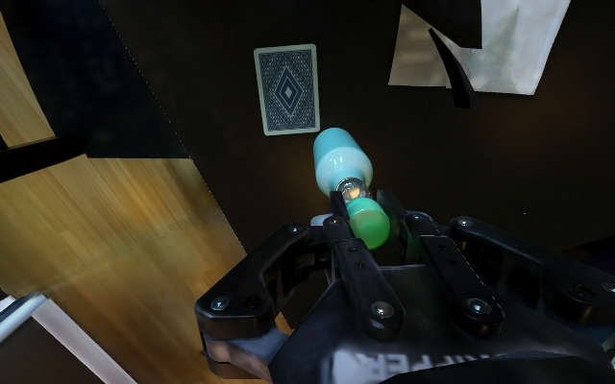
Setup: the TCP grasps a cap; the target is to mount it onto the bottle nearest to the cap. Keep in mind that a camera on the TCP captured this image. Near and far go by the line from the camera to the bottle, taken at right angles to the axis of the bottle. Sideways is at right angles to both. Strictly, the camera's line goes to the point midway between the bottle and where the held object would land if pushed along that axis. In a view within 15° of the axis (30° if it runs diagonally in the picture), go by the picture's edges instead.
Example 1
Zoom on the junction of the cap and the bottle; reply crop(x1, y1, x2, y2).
crop(300, 170, 400, 270)
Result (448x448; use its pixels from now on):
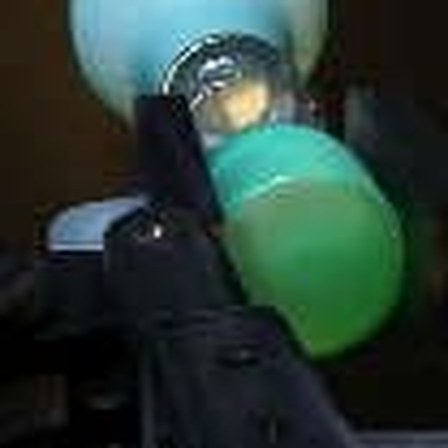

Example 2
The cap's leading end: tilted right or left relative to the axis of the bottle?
left

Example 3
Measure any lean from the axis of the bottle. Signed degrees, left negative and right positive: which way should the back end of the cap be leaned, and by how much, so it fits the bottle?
-4°

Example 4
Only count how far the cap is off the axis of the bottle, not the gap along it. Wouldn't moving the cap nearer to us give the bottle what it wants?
Yes

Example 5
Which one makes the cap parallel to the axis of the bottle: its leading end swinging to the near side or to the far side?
near side

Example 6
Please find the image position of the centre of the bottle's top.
[263, 188]

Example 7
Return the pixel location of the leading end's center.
[274, 213]

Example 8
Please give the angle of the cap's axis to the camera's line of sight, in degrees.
22

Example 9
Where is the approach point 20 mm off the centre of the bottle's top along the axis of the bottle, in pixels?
[293, 263]

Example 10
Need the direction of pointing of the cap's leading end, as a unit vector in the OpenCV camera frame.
[0.00, -0.23, 0.97]

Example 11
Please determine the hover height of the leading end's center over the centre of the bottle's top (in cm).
0.41

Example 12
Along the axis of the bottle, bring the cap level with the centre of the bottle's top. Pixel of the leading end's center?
[269, 198]

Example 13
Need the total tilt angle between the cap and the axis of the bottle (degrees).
10
